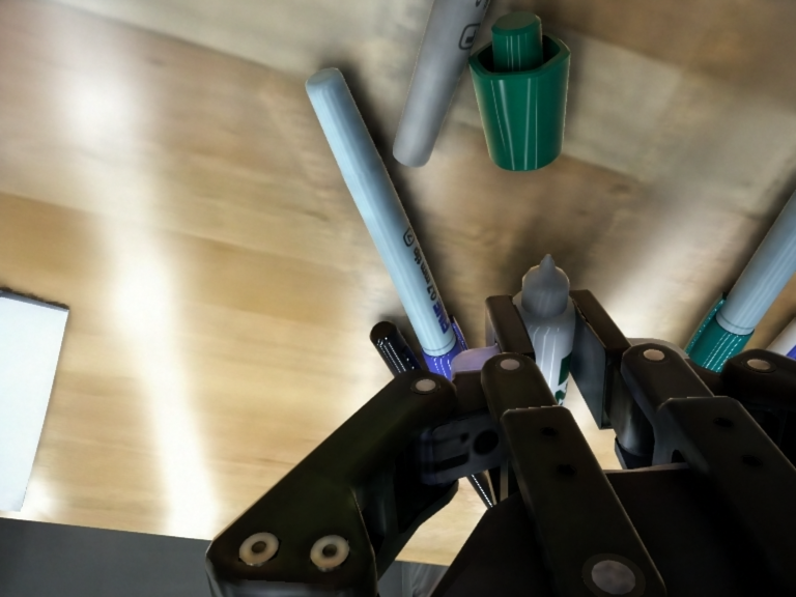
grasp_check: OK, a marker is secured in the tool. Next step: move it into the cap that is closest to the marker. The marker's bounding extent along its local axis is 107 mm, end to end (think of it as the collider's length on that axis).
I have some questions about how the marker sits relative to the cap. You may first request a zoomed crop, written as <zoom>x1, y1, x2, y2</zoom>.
<zoom>340, 90, 710, 460</zoom>
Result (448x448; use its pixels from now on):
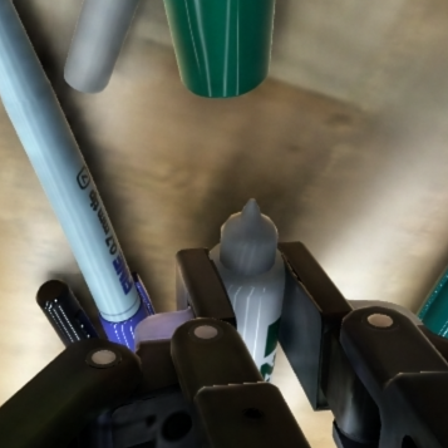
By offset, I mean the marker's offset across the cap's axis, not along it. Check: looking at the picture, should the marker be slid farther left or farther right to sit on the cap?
Farther left
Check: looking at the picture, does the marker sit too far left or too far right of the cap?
Too far right
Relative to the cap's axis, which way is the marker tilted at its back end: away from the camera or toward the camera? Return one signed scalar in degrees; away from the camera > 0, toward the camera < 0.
-11
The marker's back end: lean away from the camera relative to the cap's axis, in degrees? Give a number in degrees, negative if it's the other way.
-11
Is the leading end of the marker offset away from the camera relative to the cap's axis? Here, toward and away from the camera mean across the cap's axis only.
No
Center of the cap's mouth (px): [224, 73]
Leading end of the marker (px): [252, 199]
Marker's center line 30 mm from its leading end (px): [240, 310]
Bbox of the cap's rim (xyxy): [185, 51, 264, 96]
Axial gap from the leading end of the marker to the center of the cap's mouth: 29 mm
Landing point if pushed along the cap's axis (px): [248, 78]
